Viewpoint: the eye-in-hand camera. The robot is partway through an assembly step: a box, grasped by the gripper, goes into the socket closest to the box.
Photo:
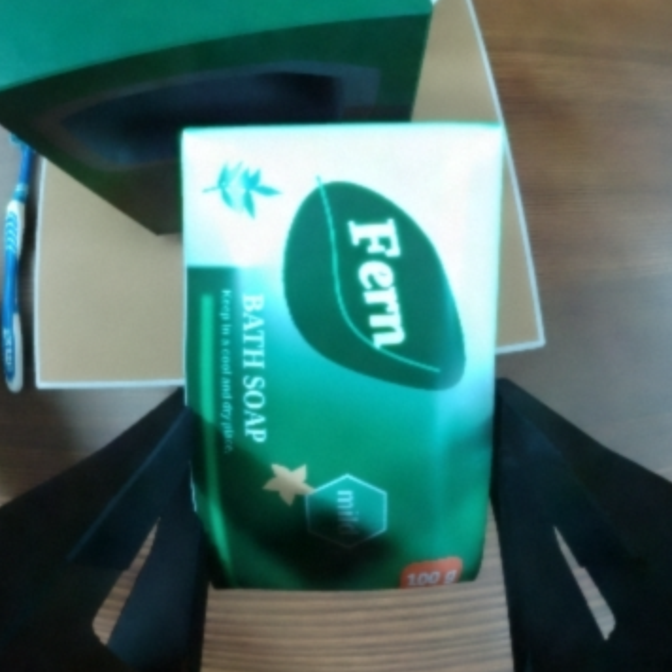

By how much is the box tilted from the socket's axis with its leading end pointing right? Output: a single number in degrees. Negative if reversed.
5
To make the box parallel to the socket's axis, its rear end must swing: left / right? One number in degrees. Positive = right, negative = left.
5
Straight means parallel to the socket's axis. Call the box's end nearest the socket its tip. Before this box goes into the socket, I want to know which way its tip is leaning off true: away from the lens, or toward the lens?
Toward the lens
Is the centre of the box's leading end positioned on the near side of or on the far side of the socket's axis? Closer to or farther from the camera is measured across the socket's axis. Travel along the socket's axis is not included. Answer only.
Near side
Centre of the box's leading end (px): x=344, y=130
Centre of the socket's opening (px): x=207, y=121
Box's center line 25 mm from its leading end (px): x=346, y=265
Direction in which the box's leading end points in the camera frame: [-0.01, -1.00, 0.03]
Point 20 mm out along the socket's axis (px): x=209, y=216
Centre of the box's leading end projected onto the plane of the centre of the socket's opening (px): x=339, y=96
